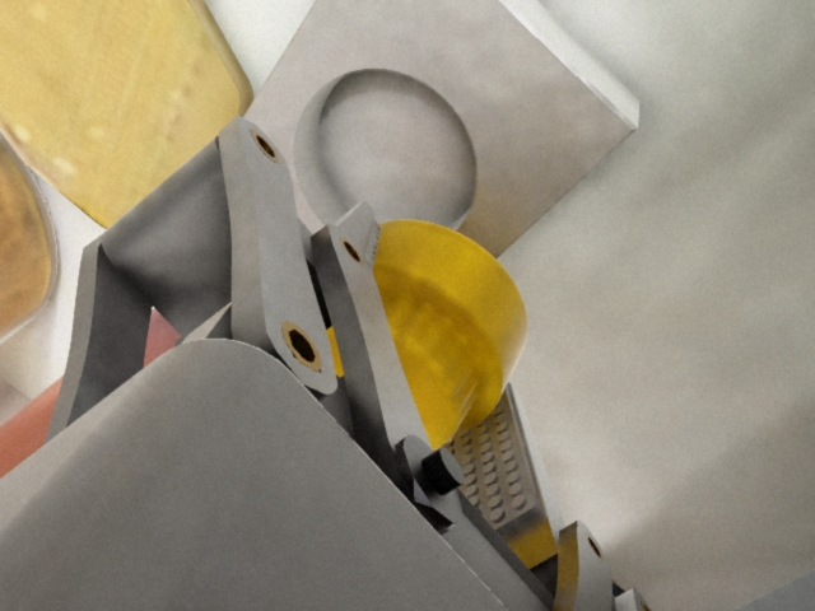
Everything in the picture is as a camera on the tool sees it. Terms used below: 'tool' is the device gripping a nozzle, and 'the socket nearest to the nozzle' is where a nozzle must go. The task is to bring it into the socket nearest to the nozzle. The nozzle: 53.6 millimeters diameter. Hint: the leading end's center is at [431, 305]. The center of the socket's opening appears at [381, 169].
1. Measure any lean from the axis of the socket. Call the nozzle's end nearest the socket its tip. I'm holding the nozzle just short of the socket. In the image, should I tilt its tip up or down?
Down
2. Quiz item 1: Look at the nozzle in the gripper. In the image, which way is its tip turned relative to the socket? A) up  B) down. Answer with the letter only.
A
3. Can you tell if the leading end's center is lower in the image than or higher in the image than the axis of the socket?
lower
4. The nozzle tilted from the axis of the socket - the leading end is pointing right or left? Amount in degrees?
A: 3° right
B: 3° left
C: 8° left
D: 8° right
D
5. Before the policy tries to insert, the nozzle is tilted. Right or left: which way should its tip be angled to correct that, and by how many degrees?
Left, 8 degrees
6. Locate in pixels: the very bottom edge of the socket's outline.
[383, 256]
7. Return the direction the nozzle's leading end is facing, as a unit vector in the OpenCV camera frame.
[0.43, -0.60, 0.68]
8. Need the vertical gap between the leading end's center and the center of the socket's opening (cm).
2.23
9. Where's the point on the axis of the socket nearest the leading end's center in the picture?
[352, 197]
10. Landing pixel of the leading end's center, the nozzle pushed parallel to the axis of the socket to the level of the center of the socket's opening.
[451, 269]
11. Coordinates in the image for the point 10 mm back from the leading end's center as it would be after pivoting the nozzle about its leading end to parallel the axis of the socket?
[420, 324]
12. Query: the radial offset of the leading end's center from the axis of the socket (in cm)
3.53
